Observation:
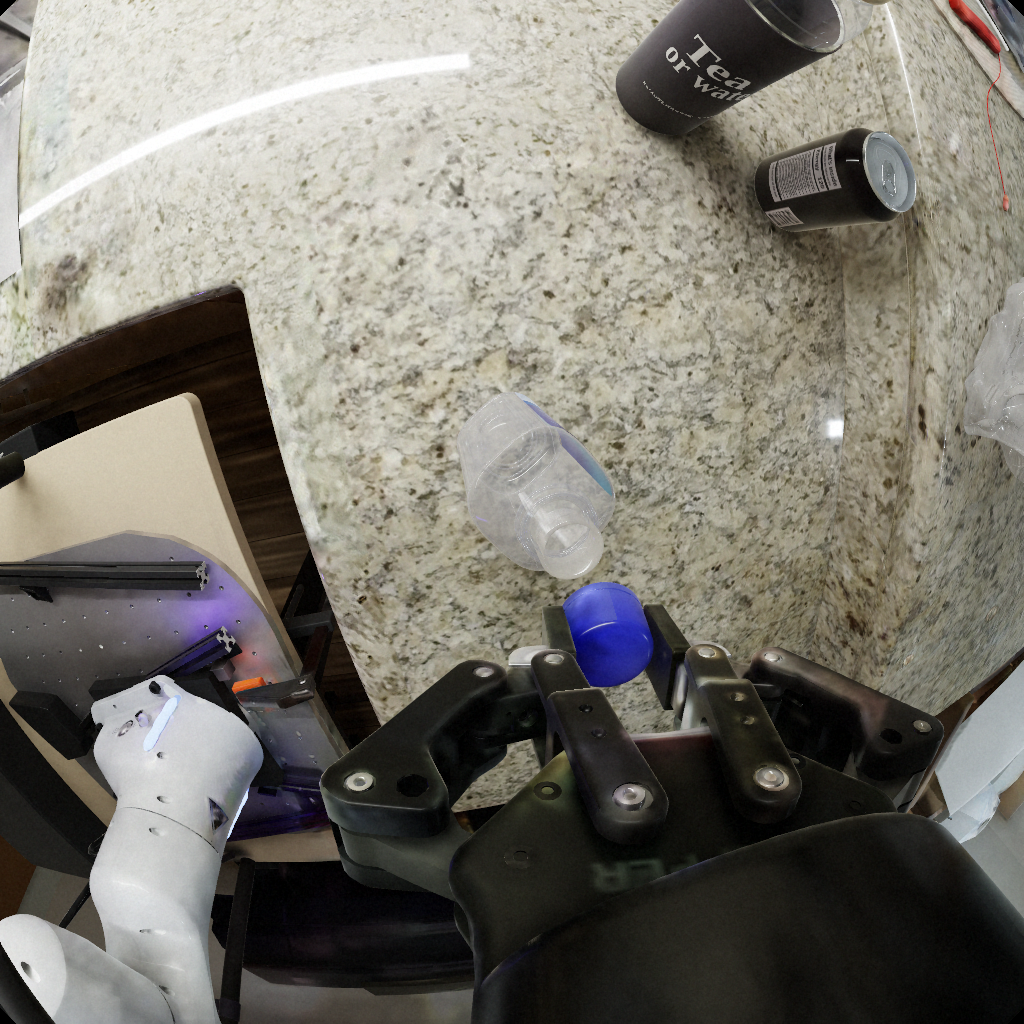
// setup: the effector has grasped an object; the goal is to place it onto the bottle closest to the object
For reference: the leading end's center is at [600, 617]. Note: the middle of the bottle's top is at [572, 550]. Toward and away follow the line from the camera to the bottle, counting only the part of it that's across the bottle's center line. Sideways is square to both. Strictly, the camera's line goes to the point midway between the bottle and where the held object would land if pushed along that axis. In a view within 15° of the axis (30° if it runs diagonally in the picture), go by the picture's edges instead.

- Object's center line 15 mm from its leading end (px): [606, 643]
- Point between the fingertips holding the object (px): [600, 631]
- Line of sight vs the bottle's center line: 30.9°
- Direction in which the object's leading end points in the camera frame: [0.00, -0.41, 0.91]
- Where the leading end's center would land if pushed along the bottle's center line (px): [585, 589]
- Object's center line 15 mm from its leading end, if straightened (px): [613, 641]
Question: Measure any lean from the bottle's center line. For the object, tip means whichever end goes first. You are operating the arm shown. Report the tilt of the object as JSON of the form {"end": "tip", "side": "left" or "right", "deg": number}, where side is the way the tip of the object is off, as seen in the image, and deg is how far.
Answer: {"end": "tip", "side": "right", "deg": 8.5}
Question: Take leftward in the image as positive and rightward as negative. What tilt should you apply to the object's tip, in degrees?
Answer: 8.5°
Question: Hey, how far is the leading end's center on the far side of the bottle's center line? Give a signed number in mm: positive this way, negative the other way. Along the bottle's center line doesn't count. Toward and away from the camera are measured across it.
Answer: 18.7
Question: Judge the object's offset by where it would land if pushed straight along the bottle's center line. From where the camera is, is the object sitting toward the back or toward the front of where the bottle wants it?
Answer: back
